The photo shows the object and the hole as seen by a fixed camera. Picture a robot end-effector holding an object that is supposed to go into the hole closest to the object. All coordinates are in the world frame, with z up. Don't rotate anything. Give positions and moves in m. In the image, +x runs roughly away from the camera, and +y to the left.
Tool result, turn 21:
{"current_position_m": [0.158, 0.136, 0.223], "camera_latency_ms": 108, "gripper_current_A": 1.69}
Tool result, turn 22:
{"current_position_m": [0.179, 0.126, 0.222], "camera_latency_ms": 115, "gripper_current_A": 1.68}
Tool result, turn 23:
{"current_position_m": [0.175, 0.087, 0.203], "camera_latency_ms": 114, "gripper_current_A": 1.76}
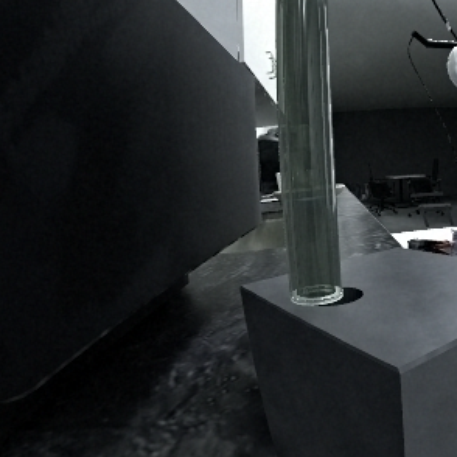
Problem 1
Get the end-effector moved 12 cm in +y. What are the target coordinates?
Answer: [0.175, 0.207, 0.203]

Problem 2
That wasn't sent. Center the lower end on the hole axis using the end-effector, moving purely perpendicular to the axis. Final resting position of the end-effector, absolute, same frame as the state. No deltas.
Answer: [0.183, 0.084, 0.203]
